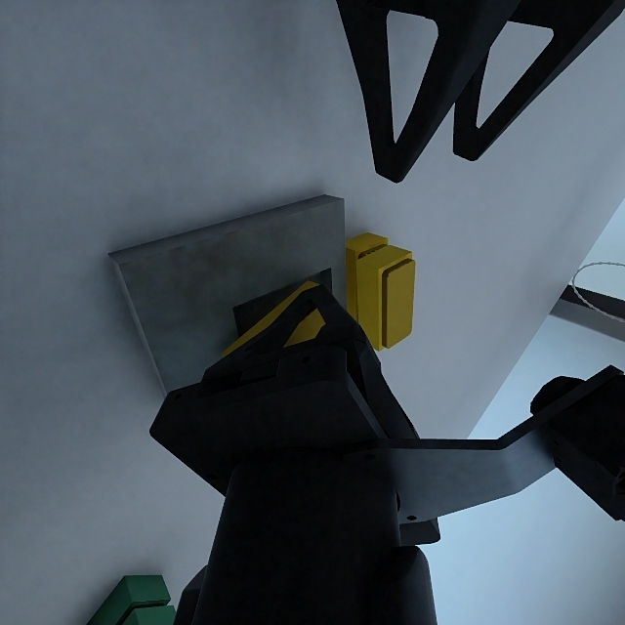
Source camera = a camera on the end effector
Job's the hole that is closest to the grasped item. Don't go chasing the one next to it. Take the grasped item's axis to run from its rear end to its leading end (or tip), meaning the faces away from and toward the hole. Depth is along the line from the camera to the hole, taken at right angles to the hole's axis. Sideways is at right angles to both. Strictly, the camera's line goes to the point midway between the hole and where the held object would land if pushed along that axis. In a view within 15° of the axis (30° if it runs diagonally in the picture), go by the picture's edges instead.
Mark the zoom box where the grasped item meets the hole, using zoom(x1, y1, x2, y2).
zoom(140, 200, 400, 460)
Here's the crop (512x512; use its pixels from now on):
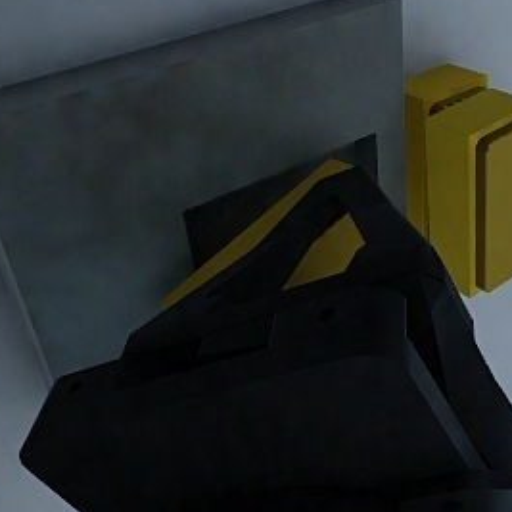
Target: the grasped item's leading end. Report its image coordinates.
(276, 265)
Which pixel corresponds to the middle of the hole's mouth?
(293, 222)
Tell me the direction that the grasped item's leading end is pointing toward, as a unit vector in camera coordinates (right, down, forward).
[-0.53, -0.26, 0.81]
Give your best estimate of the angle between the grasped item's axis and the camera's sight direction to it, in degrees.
33.7 deg
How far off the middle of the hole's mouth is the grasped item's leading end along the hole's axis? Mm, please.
6.6 mm
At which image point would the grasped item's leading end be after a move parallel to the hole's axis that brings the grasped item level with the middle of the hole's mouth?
(263, 256)
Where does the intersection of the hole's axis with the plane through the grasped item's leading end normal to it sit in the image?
(306, 230)
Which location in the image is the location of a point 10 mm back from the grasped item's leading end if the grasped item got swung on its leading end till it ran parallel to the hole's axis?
(295, 280)
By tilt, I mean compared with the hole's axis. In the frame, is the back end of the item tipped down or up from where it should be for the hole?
up
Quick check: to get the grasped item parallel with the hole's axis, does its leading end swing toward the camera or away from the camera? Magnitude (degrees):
toward, 10.5 deg
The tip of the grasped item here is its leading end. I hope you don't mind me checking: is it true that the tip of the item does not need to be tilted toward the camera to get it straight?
No
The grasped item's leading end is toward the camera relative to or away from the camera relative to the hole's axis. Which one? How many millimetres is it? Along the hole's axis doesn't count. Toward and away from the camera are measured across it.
toward, 2.3 mm
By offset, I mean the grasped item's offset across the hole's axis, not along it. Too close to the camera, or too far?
Too close.
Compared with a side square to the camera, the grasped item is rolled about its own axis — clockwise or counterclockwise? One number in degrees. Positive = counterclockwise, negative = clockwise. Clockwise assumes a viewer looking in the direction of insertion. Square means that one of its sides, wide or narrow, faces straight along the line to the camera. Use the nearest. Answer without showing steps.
-17.3
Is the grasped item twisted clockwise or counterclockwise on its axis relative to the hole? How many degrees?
counterclockwise, 20.4 deg
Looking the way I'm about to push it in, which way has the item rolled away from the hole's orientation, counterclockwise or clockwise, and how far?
Counterclockwise, 20.4°.
